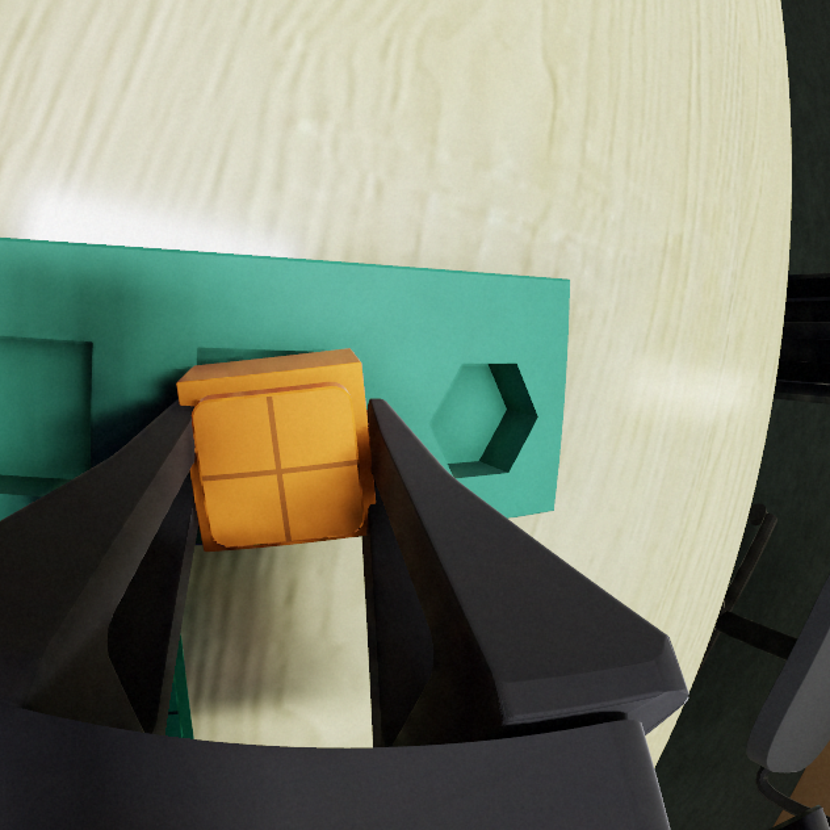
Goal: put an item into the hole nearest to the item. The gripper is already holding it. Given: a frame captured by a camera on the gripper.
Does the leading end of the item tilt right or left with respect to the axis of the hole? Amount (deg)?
16° right
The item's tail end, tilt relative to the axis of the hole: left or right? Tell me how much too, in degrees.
16° left
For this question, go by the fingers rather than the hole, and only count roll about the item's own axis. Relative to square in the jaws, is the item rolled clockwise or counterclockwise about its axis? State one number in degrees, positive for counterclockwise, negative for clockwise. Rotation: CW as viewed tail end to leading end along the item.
10
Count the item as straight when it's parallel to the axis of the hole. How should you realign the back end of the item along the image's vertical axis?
Tilt it up
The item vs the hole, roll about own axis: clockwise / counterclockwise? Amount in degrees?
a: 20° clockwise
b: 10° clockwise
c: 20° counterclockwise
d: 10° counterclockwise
d
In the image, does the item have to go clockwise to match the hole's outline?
Yes.
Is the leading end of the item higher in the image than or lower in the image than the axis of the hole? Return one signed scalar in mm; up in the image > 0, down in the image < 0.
-0.2
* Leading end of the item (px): [281, 434]
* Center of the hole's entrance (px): [270, 426]
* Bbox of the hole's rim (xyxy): [192, 347, 346, 500]
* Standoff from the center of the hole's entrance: 7.5 mm
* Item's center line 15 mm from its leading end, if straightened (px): [302, 451]
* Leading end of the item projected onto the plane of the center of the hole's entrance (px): [272, 427]
